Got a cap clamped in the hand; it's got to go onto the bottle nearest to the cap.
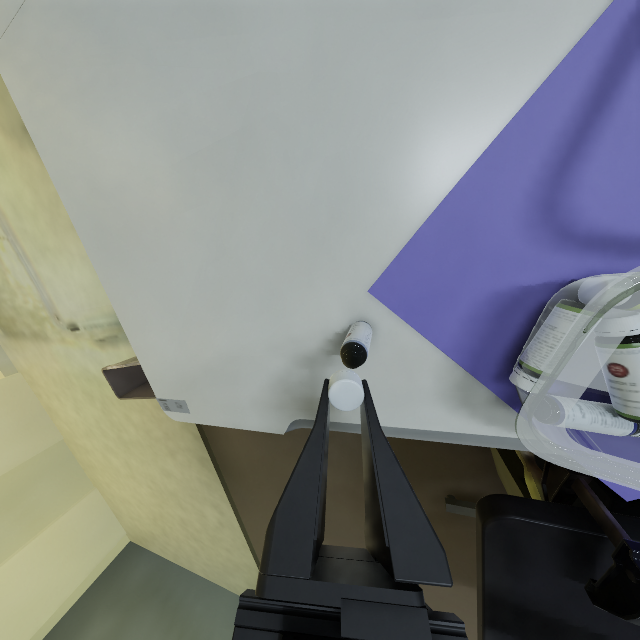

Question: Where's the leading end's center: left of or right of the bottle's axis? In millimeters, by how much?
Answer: 0.9 mm right
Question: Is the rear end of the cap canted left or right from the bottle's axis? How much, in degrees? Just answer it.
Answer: 12° right
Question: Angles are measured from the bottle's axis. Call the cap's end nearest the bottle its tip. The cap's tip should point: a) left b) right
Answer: b
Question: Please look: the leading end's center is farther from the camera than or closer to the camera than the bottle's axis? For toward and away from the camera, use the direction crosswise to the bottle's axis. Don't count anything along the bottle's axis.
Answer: Closer
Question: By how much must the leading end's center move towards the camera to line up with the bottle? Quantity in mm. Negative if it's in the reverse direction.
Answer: -2.8
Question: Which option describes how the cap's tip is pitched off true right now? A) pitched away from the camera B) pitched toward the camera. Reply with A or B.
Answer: A
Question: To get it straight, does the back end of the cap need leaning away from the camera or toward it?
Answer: Away from the camera
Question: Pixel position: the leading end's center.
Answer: (345, 383)
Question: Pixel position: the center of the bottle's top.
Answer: (351, 360)
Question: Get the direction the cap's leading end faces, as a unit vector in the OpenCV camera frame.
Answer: [0.08, -0.23, 0.97]
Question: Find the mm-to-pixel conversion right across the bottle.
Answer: 1.3
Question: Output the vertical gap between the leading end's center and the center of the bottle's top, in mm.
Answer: 35.1
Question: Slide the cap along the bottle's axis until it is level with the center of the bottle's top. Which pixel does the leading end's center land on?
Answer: (353, 357)
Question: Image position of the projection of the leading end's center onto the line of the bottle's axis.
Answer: (342, 386)
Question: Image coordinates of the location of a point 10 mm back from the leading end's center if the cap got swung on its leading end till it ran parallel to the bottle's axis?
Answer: (341, 393)
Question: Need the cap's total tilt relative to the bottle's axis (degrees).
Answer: 15
